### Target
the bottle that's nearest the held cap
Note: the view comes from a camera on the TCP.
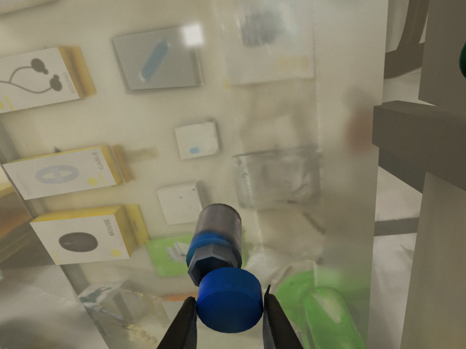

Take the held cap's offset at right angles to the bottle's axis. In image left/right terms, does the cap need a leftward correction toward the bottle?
Yes
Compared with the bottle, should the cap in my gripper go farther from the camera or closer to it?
It should go closer to the camera.
